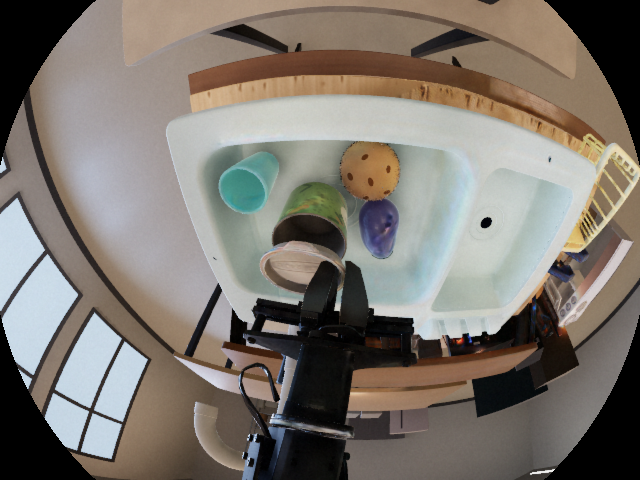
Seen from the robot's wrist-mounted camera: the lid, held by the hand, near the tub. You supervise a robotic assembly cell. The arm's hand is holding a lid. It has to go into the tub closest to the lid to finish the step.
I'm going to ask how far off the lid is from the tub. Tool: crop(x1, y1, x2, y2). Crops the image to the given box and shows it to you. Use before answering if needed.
crop(230, 160, 380, 310)
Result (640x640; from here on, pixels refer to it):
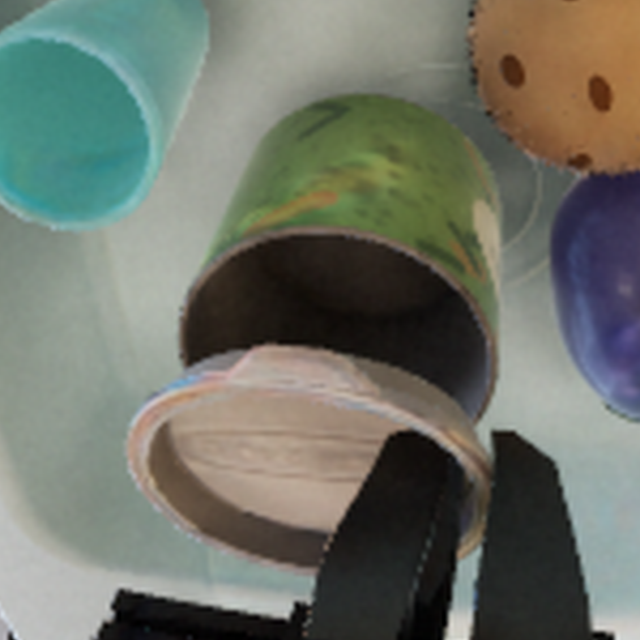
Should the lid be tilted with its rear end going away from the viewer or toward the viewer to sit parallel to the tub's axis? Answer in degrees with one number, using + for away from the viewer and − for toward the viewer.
-10.0
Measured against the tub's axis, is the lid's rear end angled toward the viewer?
No
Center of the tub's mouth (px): (334, 363)
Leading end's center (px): (319, 447)
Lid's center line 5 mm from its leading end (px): (314, 470)
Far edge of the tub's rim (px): (311, 464)
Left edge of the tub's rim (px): (185, 327)
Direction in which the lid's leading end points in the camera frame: [0.13, -0.75, 0.65]
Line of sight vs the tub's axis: 41.6°
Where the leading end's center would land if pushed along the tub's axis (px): (338, 365)
